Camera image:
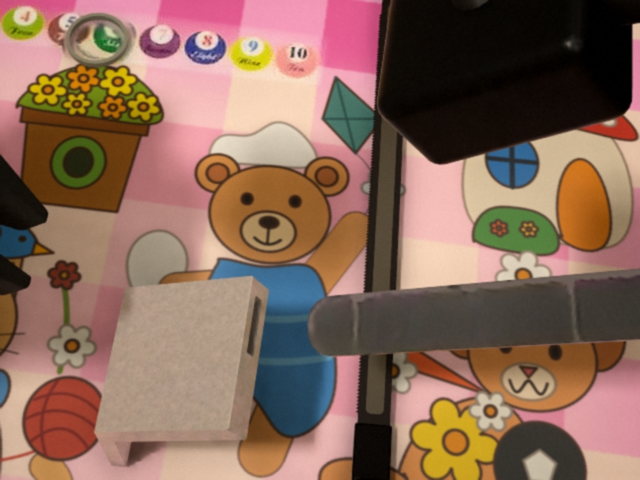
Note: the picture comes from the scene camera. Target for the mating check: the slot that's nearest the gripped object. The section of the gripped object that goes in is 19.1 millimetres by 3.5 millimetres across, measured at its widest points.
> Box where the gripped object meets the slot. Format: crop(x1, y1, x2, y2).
crop(180, 160, 500, 480)
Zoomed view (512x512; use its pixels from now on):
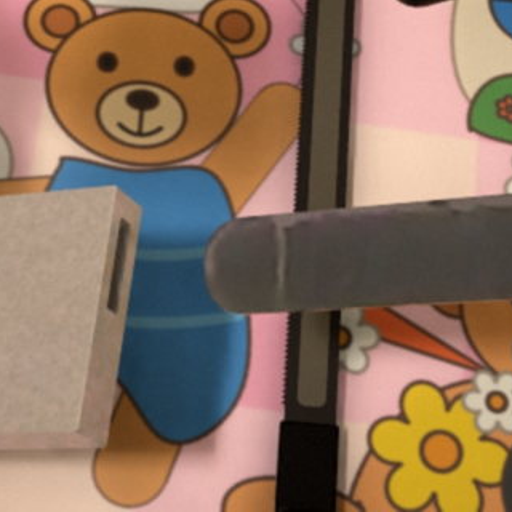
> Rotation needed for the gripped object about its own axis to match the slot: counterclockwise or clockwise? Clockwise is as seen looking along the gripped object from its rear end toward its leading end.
clockwise
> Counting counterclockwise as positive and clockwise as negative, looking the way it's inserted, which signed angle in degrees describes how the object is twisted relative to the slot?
15°
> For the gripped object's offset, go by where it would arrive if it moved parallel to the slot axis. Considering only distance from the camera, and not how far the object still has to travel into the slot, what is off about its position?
It is too far from the camera
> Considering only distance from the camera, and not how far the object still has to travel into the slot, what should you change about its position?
Move it closer to the camera
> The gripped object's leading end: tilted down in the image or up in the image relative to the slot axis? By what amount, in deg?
0°
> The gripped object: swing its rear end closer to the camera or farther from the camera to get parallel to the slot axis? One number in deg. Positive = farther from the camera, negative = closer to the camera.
1
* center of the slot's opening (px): [119, 265]
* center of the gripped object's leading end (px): [207, 267]
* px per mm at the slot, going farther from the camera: 2.5
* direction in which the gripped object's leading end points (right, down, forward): [-0.89, 0.10, 0.45]
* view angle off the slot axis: 60°
